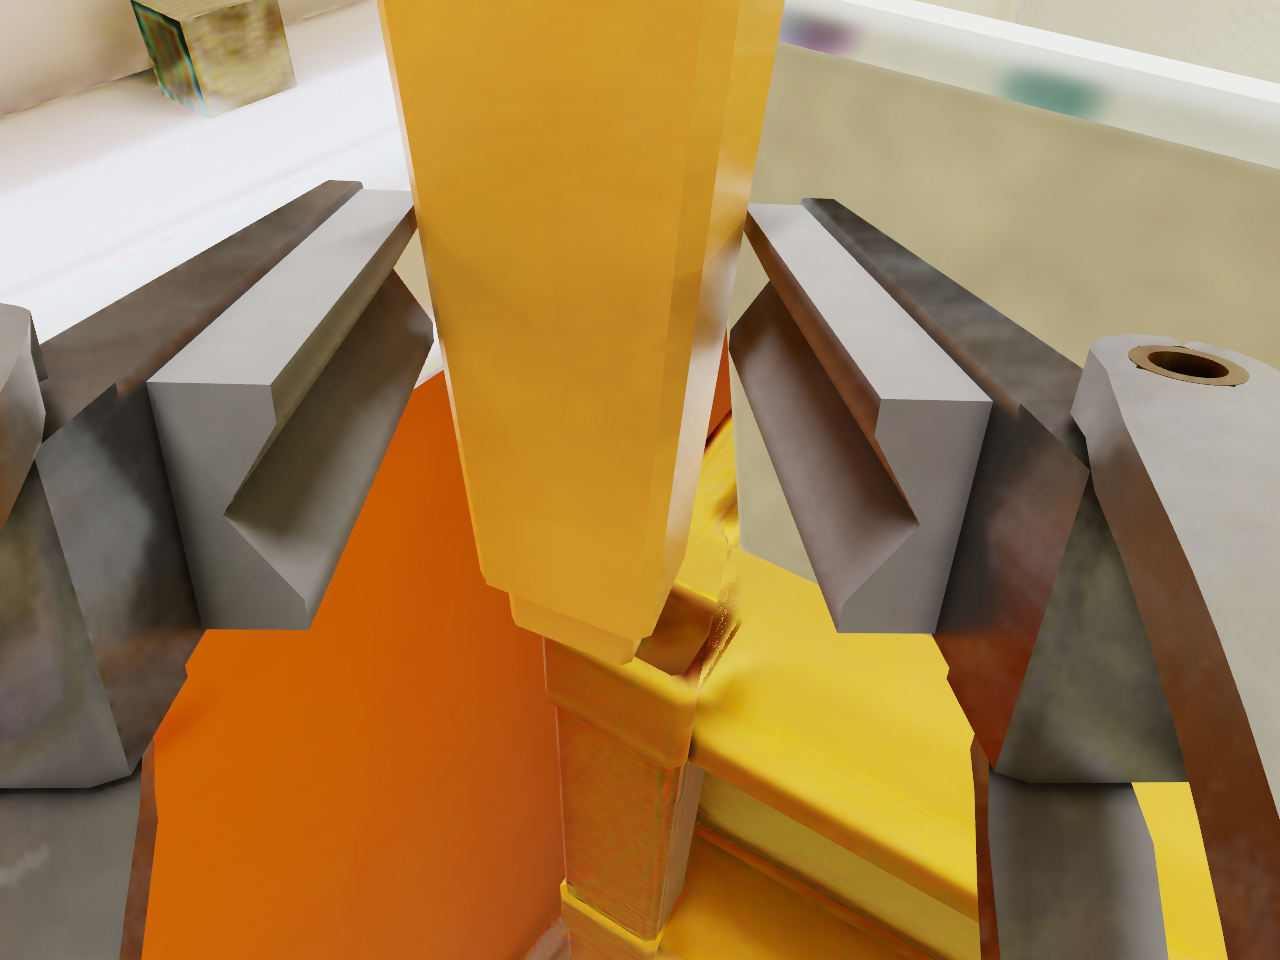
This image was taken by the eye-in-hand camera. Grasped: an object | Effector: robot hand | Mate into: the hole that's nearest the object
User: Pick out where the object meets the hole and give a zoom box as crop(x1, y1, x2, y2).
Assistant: crop(190, 210, 840, 860)
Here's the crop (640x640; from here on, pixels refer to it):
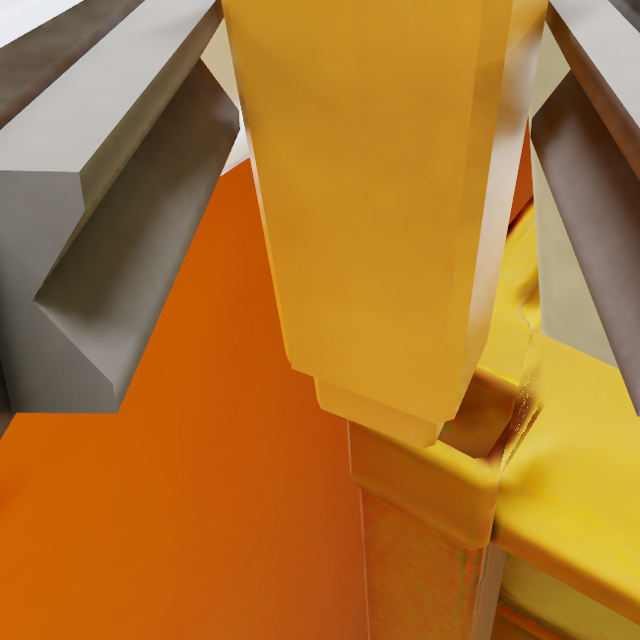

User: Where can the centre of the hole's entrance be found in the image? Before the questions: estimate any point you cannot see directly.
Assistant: (445, 403)

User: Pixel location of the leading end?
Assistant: (387, 395)

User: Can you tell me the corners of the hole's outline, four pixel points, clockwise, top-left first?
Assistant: (411, 348), (521, 403), (482, 464), (367, 403)

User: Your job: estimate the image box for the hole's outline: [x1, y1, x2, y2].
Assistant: [367, 348, 521, 464]

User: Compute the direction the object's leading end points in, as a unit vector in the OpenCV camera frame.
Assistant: [-0.05, 0.58, 0.81]

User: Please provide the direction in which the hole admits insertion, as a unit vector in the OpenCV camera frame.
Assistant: [-0.04, 0.69, 0.72]

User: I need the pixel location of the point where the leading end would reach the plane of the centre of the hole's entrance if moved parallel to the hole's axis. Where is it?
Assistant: (387, 403)

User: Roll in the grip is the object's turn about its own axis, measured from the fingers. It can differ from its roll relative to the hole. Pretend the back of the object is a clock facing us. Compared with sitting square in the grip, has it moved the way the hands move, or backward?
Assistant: It has moved the way the hands move, 22.8°.

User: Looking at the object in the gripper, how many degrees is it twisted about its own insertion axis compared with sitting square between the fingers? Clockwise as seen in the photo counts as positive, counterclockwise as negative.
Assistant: 22.8°

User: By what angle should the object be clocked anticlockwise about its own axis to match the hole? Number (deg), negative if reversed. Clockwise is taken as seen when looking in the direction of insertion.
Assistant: -9.3

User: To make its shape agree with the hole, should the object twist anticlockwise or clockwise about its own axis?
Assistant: Clockwise

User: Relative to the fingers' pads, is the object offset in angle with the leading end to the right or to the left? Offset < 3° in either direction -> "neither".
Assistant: neither

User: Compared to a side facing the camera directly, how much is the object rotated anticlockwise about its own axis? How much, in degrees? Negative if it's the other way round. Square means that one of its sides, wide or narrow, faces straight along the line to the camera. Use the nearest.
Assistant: -23.3

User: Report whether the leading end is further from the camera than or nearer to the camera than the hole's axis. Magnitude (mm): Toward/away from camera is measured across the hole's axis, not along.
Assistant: Nearer, 0.6 mm

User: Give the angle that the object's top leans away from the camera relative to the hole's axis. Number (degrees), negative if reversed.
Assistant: -8.0

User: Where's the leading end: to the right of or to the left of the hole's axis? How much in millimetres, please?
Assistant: Left, 12.0 mm

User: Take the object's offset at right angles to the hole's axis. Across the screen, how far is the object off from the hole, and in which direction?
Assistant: 12.0 mm to the left
